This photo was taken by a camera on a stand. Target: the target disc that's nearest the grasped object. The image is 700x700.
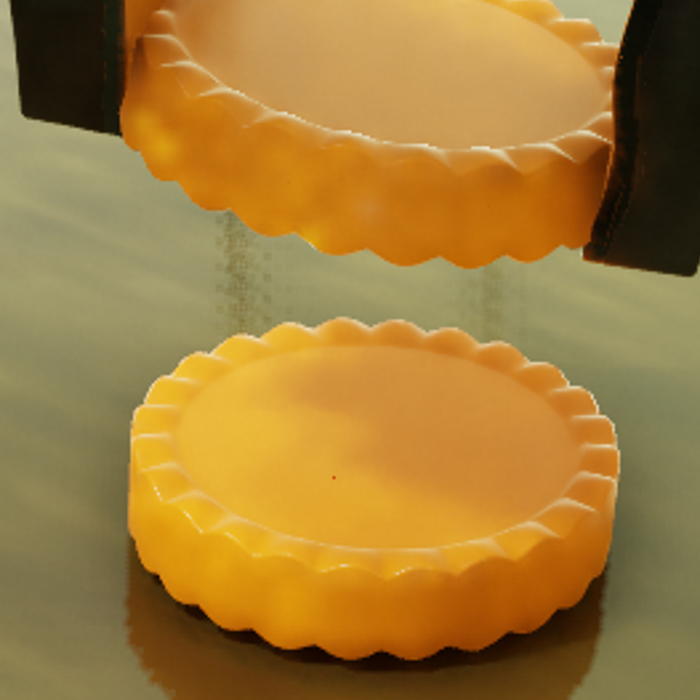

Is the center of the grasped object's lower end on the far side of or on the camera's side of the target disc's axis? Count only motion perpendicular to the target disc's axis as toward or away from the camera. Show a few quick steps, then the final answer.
Lower end at (376, 146), target disc at (378, 430)
Gap along the axis ≈ 20.6 mm
Pushed straight on, it lands at (356, 435)
Its miss has a component of 5.5 px towards the camera
Scale that way ≈ 7.86 px/mm
Offset = 5.5 / 7.86 = 0.7 mm
=> camera's side
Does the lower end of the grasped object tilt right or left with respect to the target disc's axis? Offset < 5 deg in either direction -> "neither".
left
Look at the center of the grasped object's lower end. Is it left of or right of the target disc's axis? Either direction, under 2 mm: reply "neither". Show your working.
Lower end at (376, 146), target disc at (378, 430)
Gap along the axis ≈ 20.6 mm
Pushed straight on, it lands at (356, 435)
Its miss has a component of 21.2 px left
Scale that way ≈ 15.41 px/mm
Offset = 21.2 / 15.41 = 1.4 mm
=> neither
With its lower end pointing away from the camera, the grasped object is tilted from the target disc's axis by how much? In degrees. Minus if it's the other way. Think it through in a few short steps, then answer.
If it were straight, the grasped object would be seen about 66° from end-on
It's seen about 65° from end-on
Its back end leans 66 - 65 = 1° towards the camera, so its lower end points away from the camera
=> +1
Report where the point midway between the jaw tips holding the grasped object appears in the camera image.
(398, 82)
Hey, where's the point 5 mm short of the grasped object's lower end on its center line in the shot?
(390, 72)
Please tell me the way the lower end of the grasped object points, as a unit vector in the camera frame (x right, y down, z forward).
[-0.21, 0.89, 0.40]
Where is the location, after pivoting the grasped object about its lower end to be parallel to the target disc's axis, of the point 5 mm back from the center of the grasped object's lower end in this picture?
(381, 71)
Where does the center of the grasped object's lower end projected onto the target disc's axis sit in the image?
(398, 143)
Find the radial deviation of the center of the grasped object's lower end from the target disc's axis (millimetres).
1.5
